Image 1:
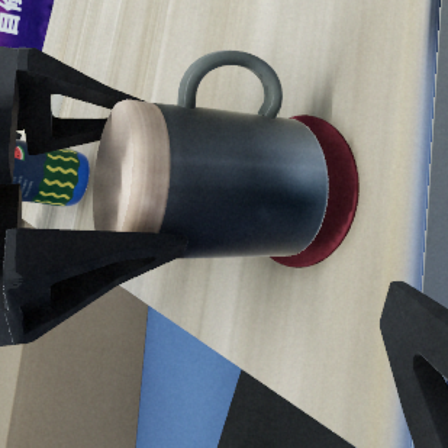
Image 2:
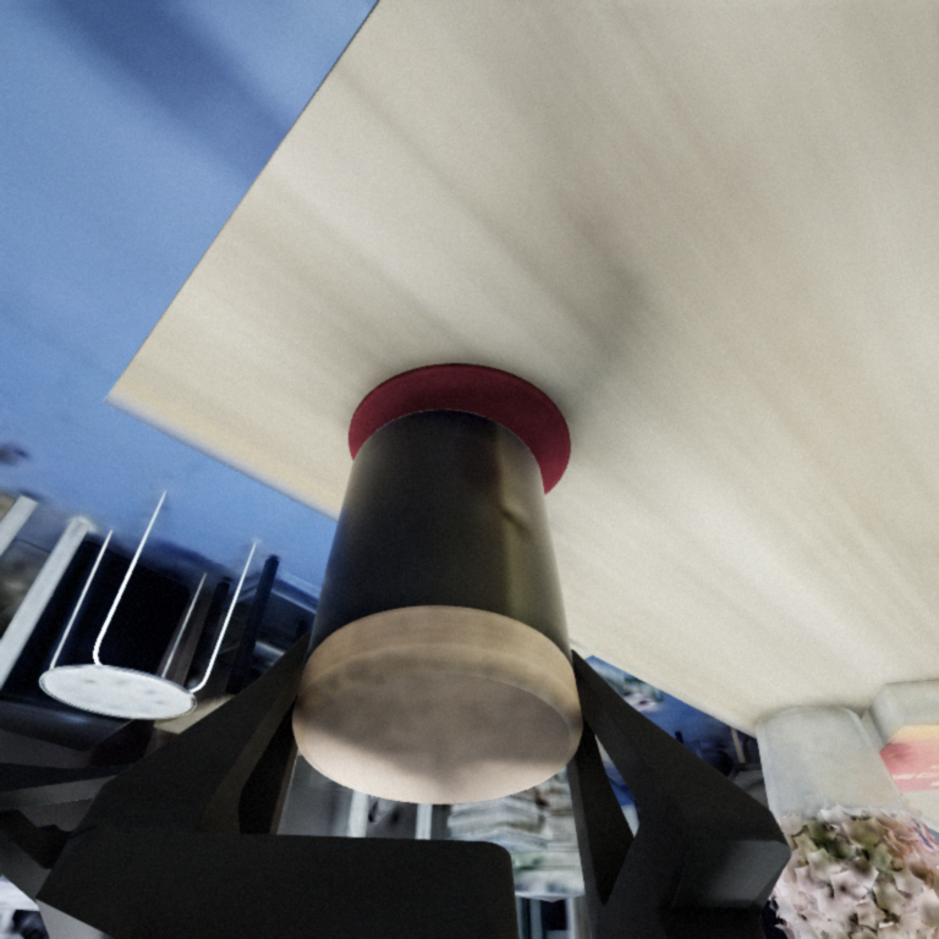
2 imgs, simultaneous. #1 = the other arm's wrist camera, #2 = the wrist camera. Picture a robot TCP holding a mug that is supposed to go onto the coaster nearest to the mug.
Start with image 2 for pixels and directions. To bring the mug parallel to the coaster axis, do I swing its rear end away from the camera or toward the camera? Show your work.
If it were straight, the mug would be seen about 51° from end-on
It's seen about 40° from end-on
Its rear end leans 51 - 40 = 11° toward the camera, so its leading end points away from the camera
Answer: away

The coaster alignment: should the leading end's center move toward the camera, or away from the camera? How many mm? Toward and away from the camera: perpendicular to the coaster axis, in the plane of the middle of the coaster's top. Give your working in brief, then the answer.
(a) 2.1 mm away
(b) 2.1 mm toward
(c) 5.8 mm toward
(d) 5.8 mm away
Image 2: leading end at (446, 490), coaster at (460, 454)
Image 1: leading end at (283, 185), coaster at (292, 187)
Let g be the gap along the axis, d the offset away from image 2's camera, and s the offset to the right in image 2
s ≈ -5.0 mm
In image 2 it looks 15.0 mm out along the axis: 0.73 g + 0.68 d + 0.01 s = 15.0
In image 1 it looks 5.0 mm out along the axis: 0.69 g - 0.52 d + 0.5 s = 5.0
Solving: g = 15.2 mm, d = 5.8 mm
Answer: c

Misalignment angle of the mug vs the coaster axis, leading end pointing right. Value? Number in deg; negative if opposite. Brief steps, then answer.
Leading end at (446, 490)
50 mm back along its center line: (443, 586)
If it were straight, that would be at (439, 600)
The difference has a component of 3.5 px right
At about 2.9 px/mm, that's 3.5 / 2.9 = 1.2 mm
Its rear end leans asin(1.2 / 50) = 1° that way, so its leading end points left
Answer: -1
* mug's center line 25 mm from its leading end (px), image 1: (248, 183)
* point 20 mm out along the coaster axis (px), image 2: (458, 491)
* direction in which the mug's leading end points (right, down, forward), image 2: [-0.01, -0.62, 0.79]
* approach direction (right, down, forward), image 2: [0.02, -0.75, 0.66]
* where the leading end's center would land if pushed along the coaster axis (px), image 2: (448, 463)
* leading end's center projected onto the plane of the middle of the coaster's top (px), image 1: (301, 188)
